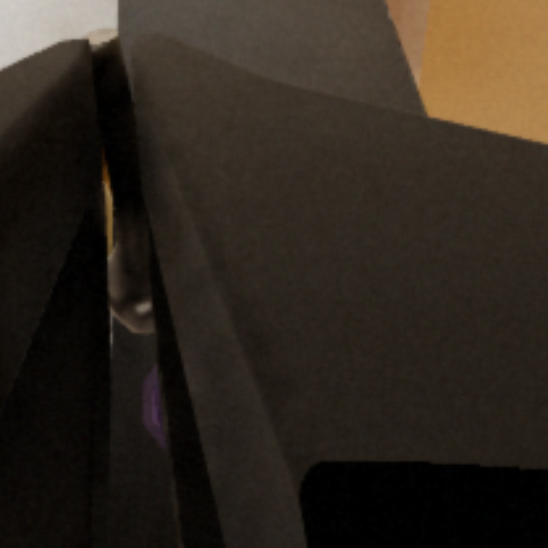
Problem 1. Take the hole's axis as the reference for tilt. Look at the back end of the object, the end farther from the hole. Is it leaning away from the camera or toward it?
Away
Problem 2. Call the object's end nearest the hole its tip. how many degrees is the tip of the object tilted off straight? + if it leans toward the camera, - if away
+15°
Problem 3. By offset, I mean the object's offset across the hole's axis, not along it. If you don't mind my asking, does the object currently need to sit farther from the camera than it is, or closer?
closer
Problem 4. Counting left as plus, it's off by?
4.5 mm
